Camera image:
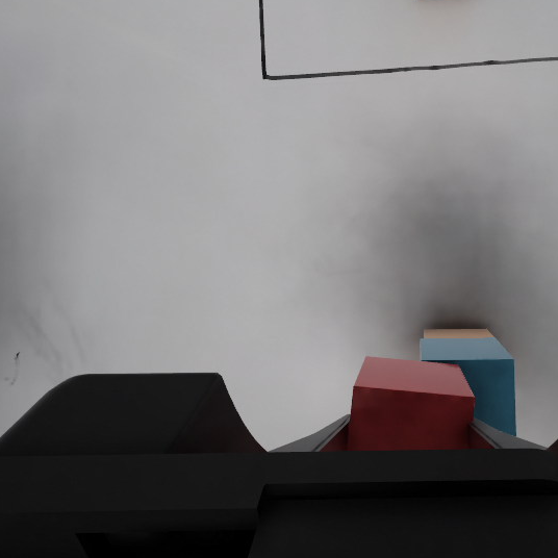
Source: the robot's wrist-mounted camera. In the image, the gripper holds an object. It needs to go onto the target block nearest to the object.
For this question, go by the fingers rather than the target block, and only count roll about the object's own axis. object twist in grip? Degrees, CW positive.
+6°
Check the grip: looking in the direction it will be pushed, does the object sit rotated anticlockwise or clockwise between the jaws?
It sits rotated clockwise between the jaws.
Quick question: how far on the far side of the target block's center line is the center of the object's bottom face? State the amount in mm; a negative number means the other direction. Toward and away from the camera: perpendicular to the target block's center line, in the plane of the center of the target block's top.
-3.5
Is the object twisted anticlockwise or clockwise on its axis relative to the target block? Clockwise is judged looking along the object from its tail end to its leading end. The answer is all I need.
clockwise
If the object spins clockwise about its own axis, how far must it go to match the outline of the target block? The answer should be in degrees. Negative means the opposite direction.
-6
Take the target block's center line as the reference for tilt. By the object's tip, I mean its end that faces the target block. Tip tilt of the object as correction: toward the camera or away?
As correction, the tip should be tilted 2° toward the camera.
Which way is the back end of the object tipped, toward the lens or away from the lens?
Toward the lens
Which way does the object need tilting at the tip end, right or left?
Right
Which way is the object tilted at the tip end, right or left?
Left
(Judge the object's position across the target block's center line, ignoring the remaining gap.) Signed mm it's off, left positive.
25.6 mm
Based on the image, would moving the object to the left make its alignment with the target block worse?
Yes
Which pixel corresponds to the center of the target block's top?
[468, 407]
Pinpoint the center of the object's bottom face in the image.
[407, 408]
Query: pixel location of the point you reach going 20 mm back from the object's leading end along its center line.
[407, 429]
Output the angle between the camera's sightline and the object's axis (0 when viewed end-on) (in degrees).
20
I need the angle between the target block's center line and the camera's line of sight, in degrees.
23
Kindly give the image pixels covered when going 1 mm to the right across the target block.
2.4
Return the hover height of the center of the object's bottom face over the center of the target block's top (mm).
1.8
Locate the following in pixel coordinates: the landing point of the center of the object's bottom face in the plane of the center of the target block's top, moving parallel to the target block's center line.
[407, 407]
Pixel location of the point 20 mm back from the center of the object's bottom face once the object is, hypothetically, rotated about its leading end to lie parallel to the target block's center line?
[406, 431]
